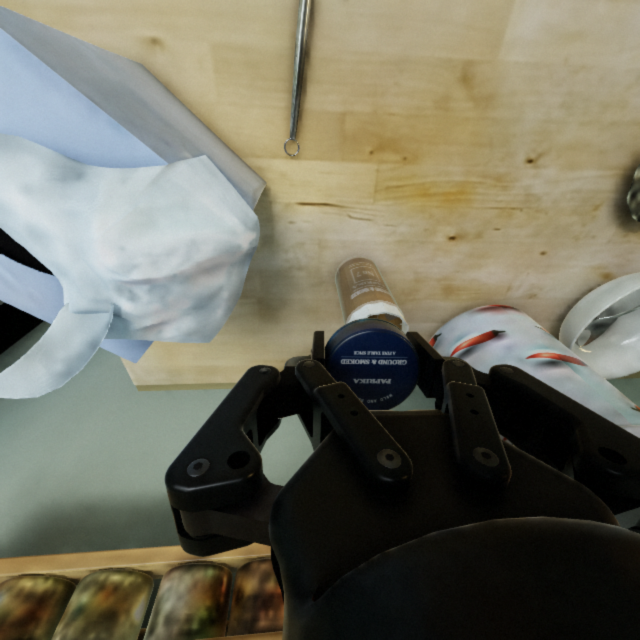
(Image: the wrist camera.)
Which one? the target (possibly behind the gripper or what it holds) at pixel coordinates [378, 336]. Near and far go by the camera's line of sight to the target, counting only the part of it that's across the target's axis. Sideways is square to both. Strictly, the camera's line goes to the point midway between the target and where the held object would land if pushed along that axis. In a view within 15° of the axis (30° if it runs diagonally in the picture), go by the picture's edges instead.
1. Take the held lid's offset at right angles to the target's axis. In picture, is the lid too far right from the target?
No
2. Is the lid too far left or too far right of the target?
left
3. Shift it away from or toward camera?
Away
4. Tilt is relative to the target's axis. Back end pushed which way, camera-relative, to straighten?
Away from the camera.
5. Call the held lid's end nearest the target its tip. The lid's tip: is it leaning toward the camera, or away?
away
